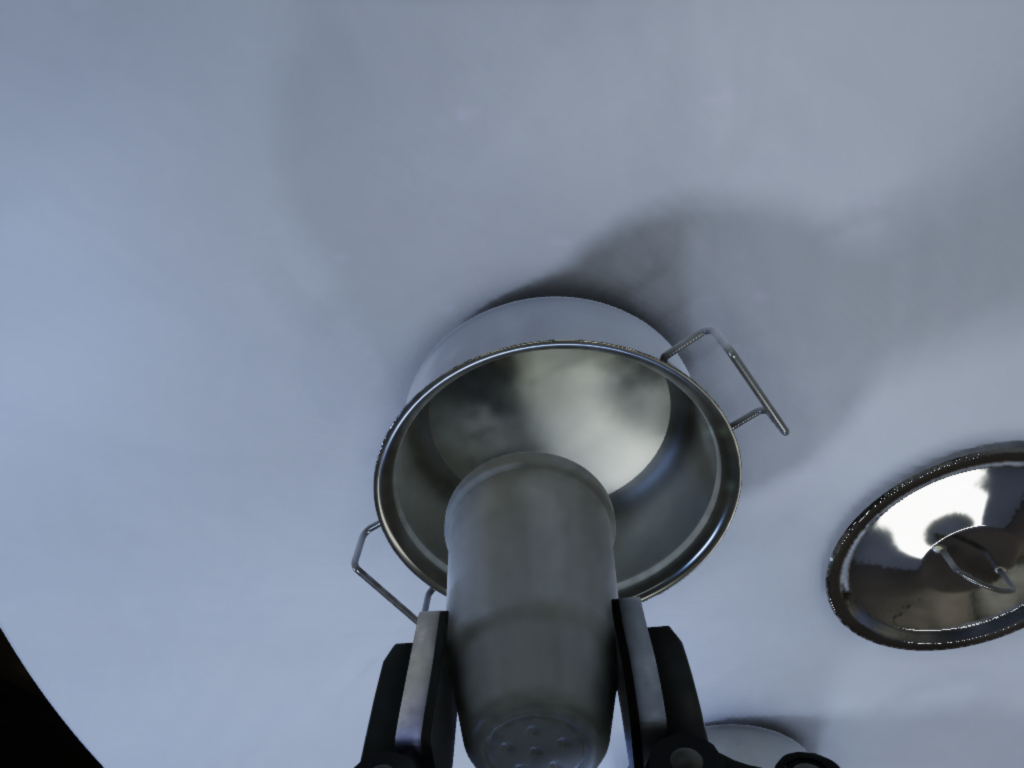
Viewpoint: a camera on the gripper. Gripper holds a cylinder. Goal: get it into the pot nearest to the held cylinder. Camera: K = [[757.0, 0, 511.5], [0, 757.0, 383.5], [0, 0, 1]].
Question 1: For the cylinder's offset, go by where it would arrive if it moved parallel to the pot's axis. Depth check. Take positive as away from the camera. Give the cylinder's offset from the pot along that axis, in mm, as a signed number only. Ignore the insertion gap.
+4.3
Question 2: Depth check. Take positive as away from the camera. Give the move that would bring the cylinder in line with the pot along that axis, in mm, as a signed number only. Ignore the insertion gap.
-4.3
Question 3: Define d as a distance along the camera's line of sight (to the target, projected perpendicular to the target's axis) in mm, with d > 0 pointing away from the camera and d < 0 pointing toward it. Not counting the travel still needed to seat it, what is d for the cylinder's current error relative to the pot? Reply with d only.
4.3
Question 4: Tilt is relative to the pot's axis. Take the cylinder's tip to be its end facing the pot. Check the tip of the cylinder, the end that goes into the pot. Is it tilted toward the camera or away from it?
Away from it
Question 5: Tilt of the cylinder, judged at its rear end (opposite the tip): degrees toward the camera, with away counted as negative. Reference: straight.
7°
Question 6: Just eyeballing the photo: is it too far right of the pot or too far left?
It's too far left.
